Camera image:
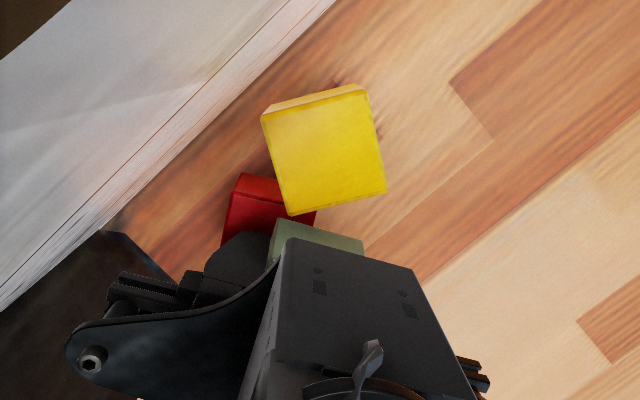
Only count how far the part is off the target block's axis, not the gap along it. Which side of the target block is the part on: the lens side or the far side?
the far side
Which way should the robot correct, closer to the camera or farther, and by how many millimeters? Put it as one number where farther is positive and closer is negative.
-4.9 mm
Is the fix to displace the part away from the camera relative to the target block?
No
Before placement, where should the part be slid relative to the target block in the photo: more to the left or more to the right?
It should be slid more to the left.
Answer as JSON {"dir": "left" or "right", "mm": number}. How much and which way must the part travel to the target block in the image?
{"dir": "left", "mm": 15.1}
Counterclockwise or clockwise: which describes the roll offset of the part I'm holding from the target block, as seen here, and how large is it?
Clockwise, 4°.
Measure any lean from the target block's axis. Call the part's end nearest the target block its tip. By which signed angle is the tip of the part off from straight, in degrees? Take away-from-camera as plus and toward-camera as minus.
-5°
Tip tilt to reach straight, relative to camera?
5° away from the camera.
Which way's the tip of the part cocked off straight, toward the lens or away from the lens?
Toward
